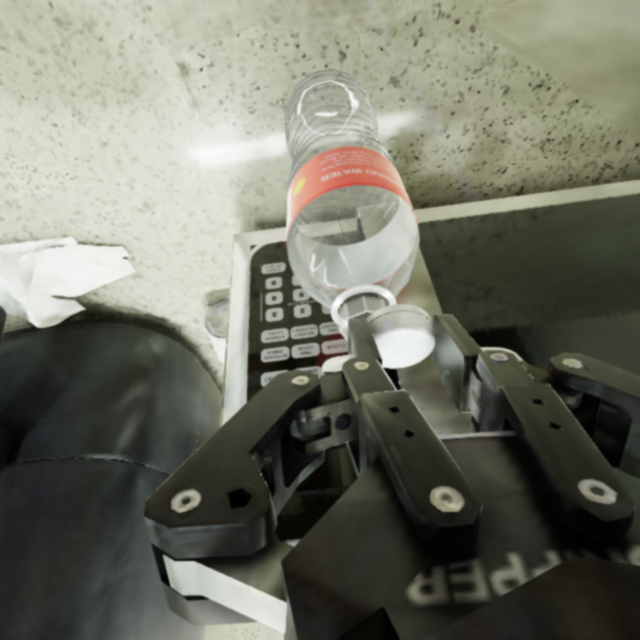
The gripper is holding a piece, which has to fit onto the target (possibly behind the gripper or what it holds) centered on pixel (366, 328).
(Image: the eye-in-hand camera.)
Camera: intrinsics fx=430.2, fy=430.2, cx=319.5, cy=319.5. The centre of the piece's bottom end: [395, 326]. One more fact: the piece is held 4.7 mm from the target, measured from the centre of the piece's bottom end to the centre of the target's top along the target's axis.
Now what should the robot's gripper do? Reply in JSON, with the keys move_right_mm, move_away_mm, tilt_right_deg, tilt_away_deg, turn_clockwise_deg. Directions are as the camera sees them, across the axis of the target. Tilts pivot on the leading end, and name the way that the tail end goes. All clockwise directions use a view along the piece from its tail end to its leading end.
{"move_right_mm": -11.7, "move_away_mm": 3.1, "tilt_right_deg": 1, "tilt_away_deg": 1, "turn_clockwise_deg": 0}
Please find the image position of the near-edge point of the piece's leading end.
[391, 304]
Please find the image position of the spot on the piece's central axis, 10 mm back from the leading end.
[400, 346]
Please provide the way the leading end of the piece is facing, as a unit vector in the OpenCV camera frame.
[-0.06, -0.77, 0.64]
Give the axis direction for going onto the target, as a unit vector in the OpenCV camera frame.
[-0.08, -0.77, 0.63]
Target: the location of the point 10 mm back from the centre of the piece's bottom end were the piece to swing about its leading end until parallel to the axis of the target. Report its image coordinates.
[400, 346]
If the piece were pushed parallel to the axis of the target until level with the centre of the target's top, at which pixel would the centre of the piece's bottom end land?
[393, 317]
